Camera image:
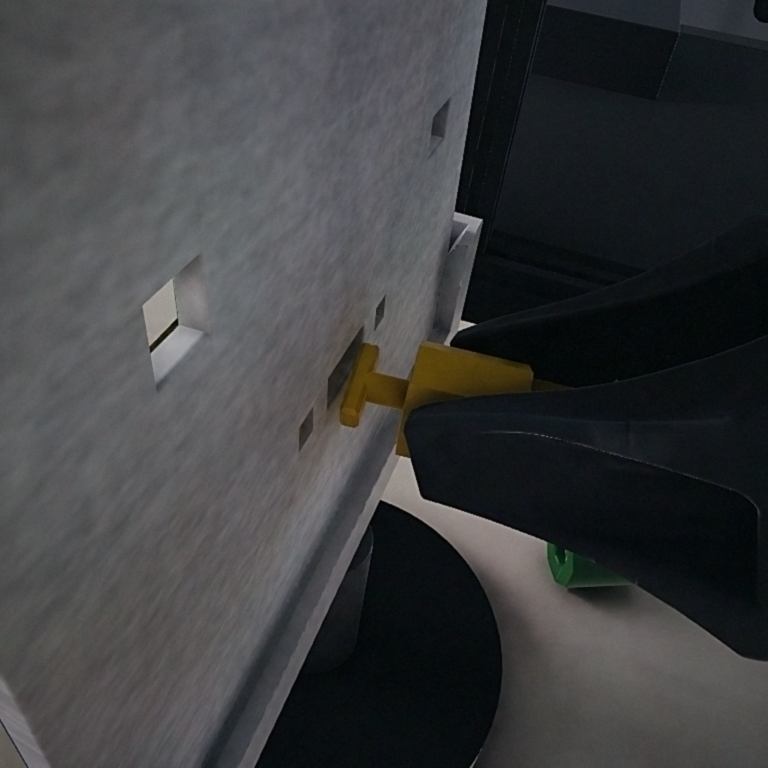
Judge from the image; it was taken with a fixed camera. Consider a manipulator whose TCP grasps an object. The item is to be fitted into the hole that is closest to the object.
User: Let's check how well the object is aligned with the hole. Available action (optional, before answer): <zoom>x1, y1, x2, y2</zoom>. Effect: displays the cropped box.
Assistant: <zoom>270, 270, 460, 460</zoom>
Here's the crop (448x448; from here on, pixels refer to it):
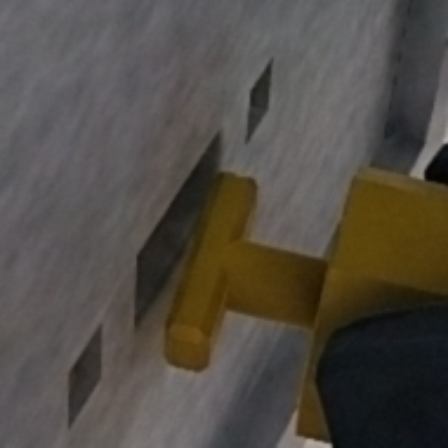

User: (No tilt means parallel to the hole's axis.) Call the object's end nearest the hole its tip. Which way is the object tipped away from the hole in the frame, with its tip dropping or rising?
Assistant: dropping

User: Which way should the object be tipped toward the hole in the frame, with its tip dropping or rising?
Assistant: rising

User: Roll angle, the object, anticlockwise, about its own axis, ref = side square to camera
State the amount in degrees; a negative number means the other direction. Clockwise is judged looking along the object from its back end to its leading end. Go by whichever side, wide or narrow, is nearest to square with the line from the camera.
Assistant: -34

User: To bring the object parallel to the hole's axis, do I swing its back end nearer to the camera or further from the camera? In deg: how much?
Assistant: Nearer, 7 degrees

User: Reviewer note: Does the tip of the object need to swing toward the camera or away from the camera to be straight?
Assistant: The tip needs to swing 7° away from the camera.

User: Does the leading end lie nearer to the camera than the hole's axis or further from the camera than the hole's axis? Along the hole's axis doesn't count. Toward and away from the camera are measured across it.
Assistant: Nearer

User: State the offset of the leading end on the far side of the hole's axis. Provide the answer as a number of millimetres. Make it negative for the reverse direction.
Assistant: -3.5

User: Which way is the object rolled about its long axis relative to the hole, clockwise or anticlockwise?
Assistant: Anticlockwise

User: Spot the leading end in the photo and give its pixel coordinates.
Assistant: (189, 264)

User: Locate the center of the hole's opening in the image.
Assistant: (180, 225)

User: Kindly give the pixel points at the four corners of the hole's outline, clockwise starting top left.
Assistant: (221, 129), (216, 197), (137, 326), (139, 256)

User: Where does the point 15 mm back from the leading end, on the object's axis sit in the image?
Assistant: (341, 300)

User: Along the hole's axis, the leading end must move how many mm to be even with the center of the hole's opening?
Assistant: 2.9 mm

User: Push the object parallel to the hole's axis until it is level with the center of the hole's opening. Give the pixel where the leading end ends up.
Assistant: (161, 256)

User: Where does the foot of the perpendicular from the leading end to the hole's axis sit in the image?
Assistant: (207, 233)

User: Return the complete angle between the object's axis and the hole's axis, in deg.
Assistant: 7 degrees
